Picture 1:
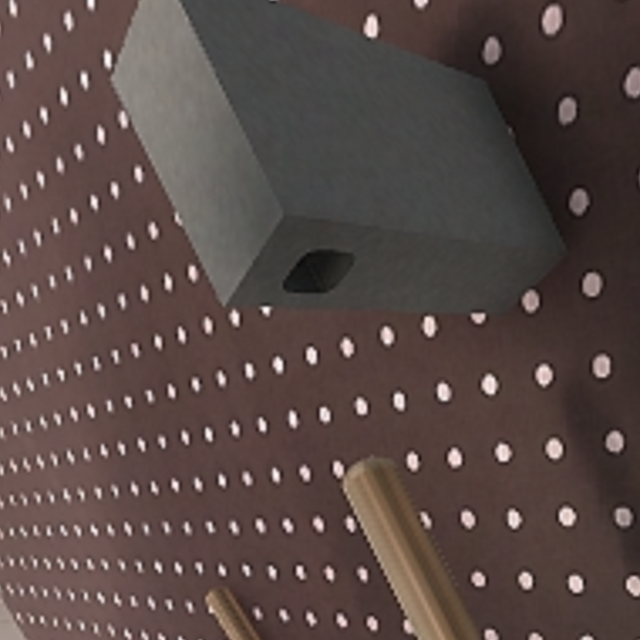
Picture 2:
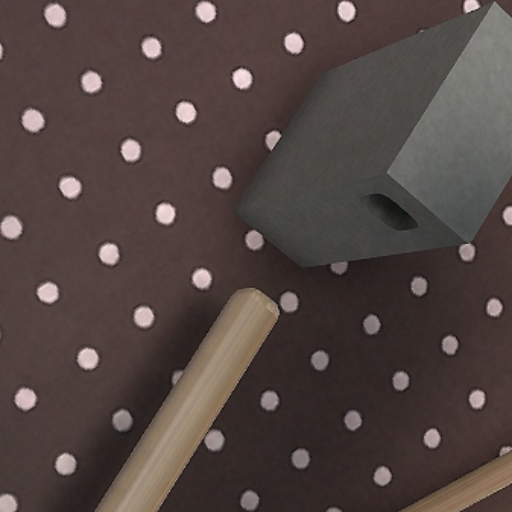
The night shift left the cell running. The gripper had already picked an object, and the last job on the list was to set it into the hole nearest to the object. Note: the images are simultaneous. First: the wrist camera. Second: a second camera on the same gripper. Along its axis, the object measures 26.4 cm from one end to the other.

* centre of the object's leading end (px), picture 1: (363, 464)
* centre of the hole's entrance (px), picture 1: (319, 272)
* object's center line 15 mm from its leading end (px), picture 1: (413, 565)
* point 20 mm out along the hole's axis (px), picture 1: (390, 417)
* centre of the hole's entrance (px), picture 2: (388, 212)
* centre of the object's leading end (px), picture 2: (261, 296)
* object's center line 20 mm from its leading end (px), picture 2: (187, 414)
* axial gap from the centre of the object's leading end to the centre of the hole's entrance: 21.8 mm
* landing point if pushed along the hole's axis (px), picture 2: (340, 173)
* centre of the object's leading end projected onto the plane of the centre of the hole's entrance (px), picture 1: (291, 317)

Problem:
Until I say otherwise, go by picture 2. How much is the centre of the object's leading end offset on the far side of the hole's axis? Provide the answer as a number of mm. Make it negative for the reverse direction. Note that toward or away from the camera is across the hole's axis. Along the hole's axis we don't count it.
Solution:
-2.5
